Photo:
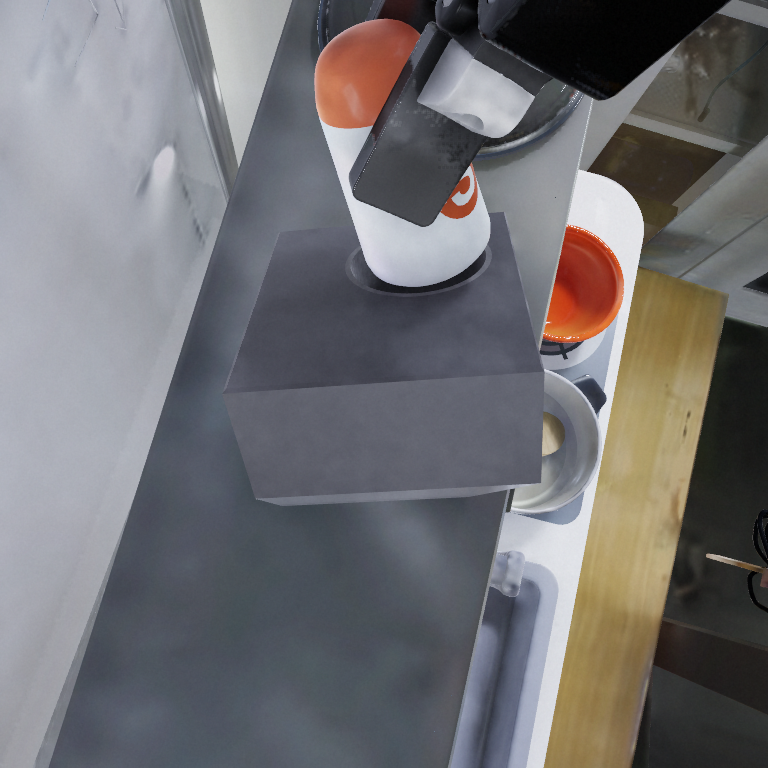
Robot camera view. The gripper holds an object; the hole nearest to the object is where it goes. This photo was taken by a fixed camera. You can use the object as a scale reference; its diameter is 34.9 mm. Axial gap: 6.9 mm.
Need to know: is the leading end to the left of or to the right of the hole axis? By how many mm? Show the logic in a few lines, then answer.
Leading end at (429, 248), hole at (417, 258)
Gap along the axis ≈ 6.9 mm
Pushed straight in, it lands at (431, 270)
Its miss has a component of 12.6 px to the right
Scale that way ≈ 3.53 px/mm
Offset = 12.6 / 3.53 = 3.6 mm
=> 3.6 mm right
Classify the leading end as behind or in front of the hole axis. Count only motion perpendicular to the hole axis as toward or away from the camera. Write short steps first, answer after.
Leading end at (429, 248), hole at (417, 258)
Gap along the axis ≈ 6.9 mm
Pushed straight in, it lands at (431, 270)
Its miss has a component of 12.9 px toward the viewer
Scale that way ≈ 1.66 px/mm
Offset = 12.9 / 1.66 = 7.8 mm
=> in front
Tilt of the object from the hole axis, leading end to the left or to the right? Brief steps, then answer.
Leading end at (429, 248)
50 mm back along its center line: (373, 76)
If it were straight, that would be at (413, 51)
The difference has a component of 41.5 px to the left
At about 4.42 px/mm, that's 41.5 / 4.42 = 9.4 mm
Its rear end leans asin(9.4 / 50) = 11° that way, so its leading end points to the right
=> right
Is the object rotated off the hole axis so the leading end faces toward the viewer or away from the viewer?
away
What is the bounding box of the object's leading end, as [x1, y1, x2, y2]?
[372, 209, 489, 290]
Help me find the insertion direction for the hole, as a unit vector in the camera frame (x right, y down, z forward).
[0.11, 0.79, 0.60]
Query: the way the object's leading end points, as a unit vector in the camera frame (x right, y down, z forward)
[0.29, 0.63, 0.72]
